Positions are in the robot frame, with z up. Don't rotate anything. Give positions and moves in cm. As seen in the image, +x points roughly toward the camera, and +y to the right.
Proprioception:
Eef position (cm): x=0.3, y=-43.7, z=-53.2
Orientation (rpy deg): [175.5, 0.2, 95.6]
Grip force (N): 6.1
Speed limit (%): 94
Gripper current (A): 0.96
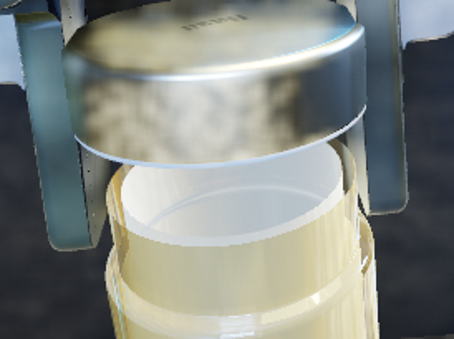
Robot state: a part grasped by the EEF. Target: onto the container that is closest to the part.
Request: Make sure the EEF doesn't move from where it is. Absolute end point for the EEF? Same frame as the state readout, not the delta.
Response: x=0.3, y=-43.7, z=-53.2
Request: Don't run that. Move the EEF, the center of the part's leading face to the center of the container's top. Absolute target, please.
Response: x=0.3, y=-43.7, z=-55.5
